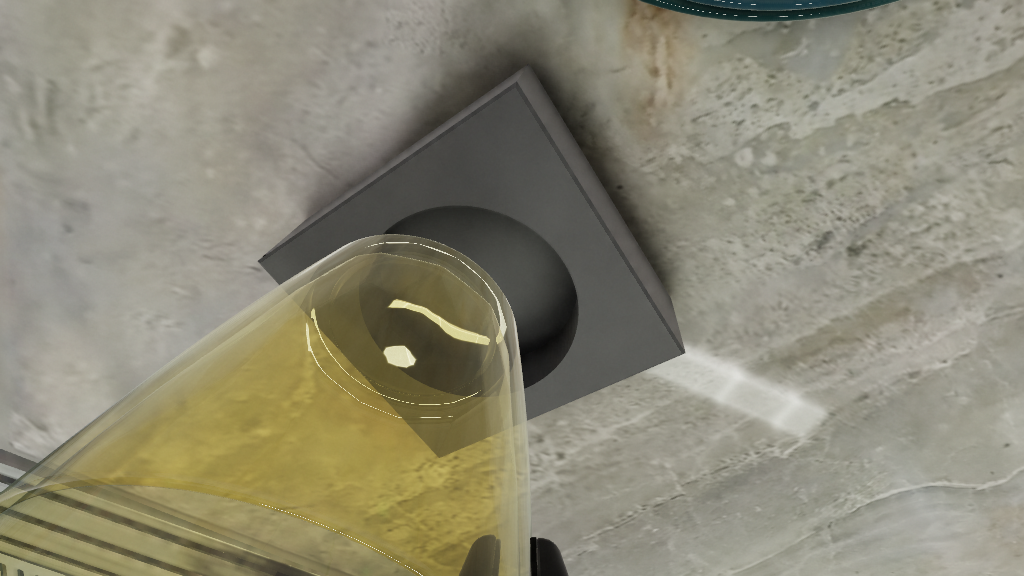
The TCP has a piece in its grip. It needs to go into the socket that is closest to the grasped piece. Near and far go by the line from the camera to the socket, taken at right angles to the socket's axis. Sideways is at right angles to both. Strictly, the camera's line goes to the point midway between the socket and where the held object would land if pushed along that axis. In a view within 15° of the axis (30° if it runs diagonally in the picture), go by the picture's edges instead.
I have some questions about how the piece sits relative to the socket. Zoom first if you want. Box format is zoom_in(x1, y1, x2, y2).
zoom_in(70, 16, 630, 576)
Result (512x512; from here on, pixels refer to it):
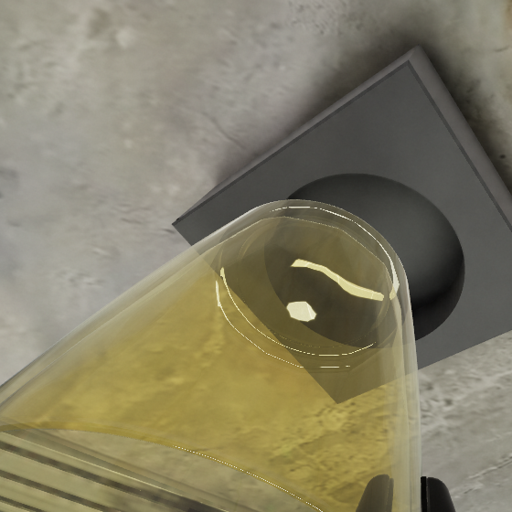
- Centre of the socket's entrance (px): (362, 269)
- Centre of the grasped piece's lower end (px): (312, 286)
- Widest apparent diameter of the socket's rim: 204 px
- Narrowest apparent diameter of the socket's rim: 170 px
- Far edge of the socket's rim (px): (330, 339)
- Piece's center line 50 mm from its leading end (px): (254, 408)
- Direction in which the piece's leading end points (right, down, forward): [0.11, -0.49, 0.86]
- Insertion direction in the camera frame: [0.12, -0.48, 0.87]
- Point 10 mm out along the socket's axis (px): (357, 285)
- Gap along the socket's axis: 16.2 mm
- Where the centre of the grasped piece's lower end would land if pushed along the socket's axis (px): (325, 260)
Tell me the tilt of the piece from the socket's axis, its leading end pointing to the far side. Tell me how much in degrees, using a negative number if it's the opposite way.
-1
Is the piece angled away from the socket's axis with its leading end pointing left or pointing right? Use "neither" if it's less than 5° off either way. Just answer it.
neither
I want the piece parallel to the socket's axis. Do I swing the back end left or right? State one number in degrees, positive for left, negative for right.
1
